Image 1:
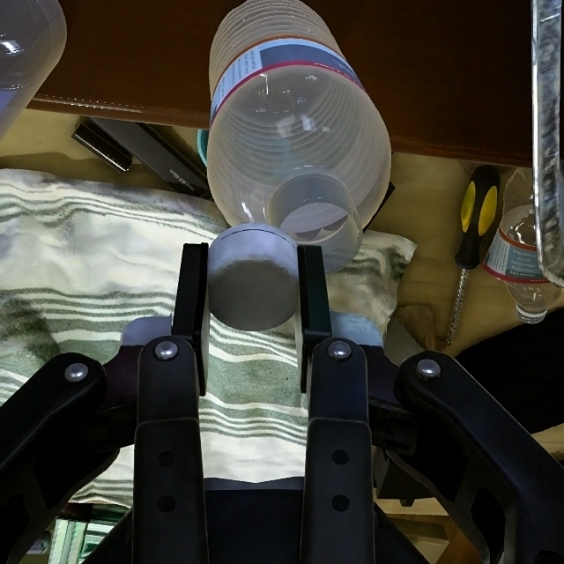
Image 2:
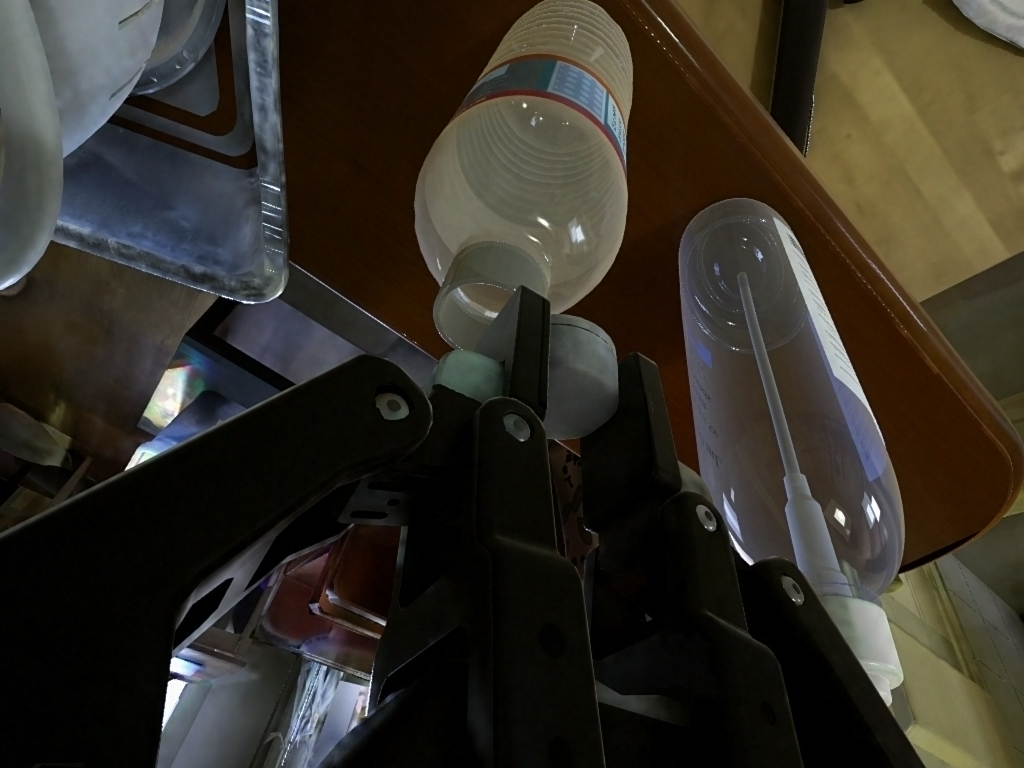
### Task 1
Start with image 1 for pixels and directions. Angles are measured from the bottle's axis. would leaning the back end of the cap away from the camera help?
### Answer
no
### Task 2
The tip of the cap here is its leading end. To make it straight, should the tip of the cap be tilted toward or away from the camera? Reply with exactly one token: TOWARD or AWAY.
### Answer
AWAY
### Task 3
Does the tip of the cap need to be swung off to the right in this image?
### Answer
No.
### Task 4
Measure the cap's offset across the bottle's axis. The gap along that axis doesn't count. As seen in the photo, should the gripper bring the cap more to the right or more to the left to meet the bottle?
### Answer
It should bring it more to the right.
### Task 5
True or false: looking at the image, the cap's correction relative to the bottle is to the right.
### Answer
True
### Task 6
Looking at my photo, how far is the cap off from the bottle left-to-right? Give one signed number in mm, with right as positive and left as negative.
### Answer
-19 mm
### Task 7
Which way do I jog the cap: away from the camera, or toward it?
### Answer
toward
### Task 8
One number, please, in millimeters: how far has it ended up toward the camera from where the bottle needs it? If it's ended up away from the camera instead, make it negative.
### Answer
-2 mm
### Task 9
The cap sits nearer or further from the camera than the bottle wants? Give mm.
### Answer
Further, 2 mm.
